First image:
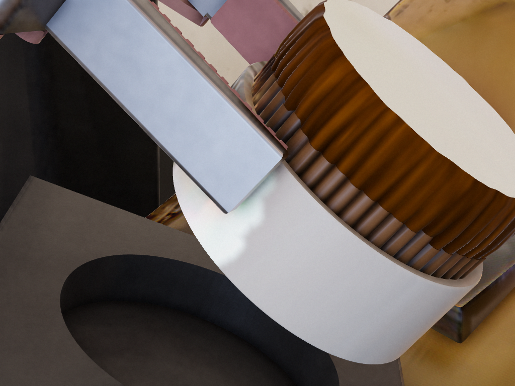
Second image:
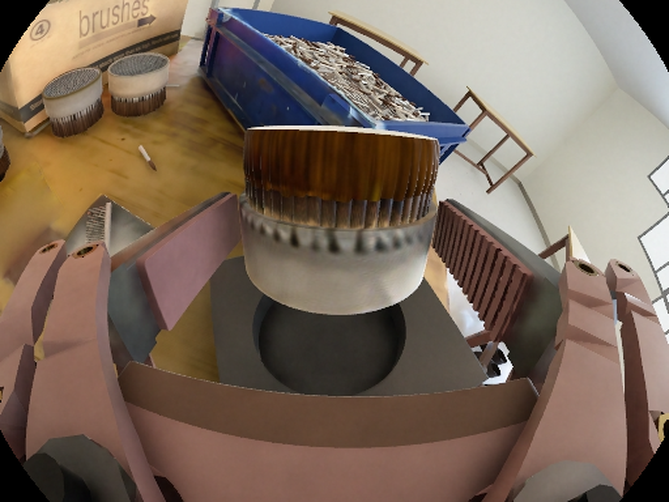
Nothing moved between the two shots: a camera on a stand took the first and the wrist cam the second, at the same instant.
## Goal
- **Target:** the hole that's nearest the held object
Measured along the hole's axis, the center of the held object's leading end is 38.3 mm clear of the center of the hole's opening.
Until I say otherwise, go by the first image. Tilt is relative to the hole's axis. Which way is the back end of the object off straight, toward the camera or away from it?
Toward the camera, by 4°.

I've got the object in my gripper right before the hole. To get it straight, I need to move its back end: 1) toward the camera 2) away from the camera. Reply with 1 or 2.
2

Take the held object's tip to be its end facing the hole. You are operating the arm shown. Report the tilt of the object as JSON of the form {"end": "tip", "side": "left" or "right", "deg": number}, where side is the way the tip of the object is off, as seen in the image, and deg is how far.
{"end": "tip", "side": "left", "deg": 17}

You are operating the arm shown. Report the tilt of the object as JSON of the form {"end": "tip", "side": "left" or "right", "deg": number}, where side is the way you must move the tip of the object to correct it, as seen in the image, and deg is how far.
{"end": "tip", "side": "right", "deg": 17}

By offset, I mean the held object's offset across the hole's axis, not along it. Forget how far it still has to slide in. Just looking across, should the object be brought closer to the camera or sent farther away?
farther away

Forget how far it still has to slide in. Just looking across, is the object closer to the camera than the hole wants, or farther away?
closer
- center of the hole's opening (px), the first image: (202, 335)
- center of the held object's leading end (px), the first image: (294, 245)
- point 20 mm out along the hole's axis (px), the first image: (227, 276)
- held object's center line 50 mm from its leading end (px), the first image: (417, 113)
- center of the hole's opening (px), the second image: (329, 322)
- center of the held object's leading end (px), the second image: (335, 255)
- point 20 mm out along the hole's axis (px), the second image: (331, 302)
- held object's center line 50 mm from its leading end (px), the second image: (341, 144)
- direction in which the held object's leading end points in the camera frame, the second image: [-0.05, 0.88, 0.47]
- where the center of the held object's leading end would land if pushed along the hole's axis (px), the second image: (331, 301)
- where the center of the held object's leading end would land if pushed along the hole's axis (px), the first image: (243, 359)
